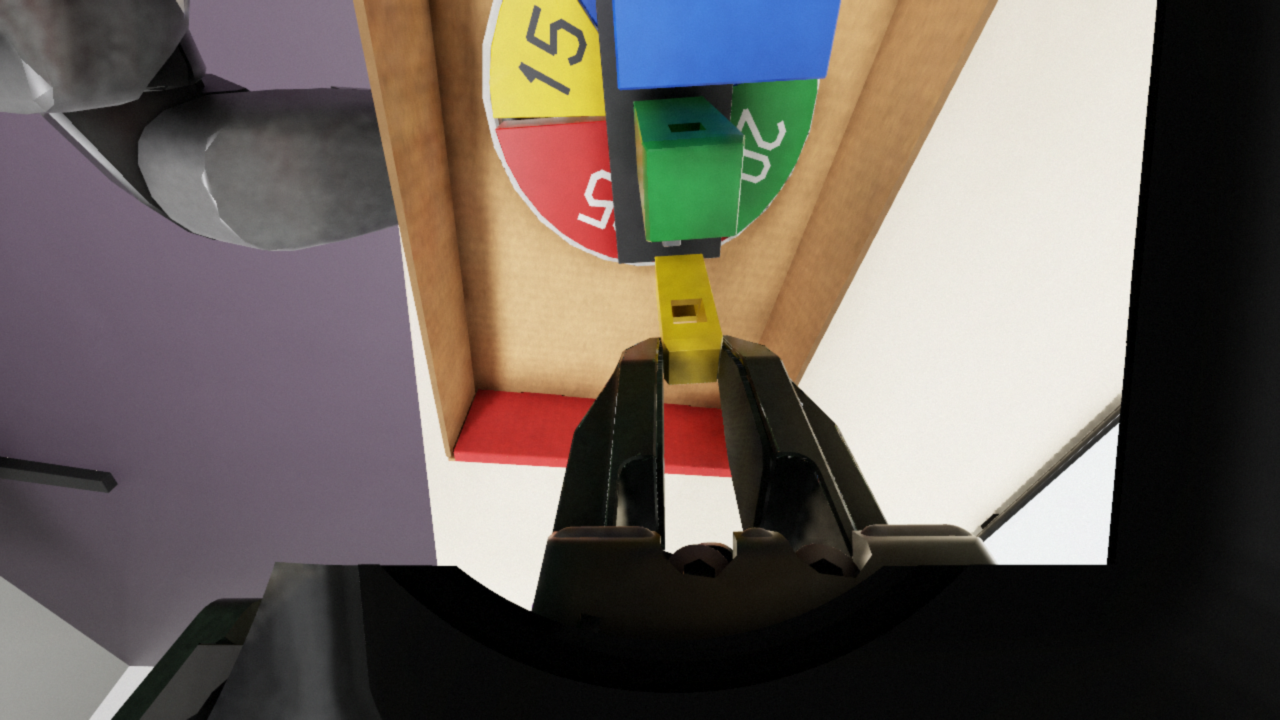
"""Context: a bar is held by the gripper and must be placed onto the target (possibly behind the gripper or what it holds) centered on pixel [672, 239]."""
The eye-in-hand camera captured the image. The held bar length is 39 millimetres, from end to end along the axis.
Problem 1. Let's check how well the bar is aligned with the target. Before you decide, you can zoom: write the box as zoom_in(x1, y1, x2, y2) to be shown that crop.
zoom_in(600, 210, 750, 360)
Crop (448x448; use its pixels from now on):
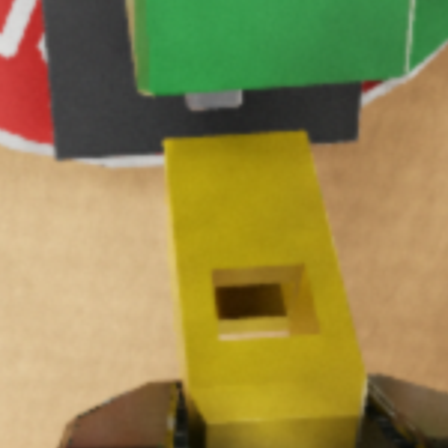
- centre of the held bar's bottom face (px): [234, 193]
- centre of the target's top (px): [216, 88]
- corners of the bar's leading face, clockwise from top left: [163, 137], [306, 128], [299, 244], [167, 252]
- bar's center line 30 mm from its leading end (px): [267, 396]
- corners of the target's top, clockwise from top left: [191, 66], [241, 63], [240, 110], [191, 113]
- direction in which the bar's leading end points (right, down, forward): [-0.03, -0.72, 0.70]
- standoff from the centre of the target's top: 25.4 mm
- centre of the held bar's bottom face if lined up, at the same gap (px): [241, 190]
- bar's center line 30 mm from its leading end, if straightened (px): [274, 363]
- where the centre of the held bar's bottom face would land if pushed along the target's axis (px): [209, 90]
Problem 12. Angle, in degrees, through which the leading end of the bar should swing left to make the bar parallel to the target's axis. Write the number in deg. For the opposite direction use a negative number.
+2
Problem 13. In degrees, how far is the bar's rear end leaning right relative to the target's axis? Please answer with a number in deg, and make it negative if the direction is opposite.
-2
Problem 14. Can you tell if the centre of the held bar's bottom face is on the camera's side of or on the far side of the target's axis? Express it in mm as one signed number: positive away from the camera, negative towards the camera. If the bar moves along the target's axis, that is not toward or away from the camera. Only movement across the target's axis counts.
+0.1
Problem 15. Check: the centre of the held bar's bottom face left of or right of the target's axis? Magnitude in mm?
left, 0.8 mm
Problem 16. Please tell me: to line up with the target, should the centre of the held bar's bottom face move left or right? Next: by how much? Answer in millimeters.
right, 0.8 mm
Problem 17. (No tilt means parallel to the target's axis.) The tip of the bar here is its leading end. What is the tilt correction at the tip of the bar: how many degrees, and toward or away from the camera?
6° away from the camera
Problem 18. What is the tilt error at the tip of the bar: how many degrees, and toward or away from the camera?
6° toward the camera
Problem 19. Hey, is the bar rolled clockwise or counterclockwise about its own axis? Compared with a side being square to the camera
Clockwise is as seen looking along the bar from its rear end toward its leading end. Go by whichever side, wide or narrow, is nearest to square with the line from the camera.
clockwise
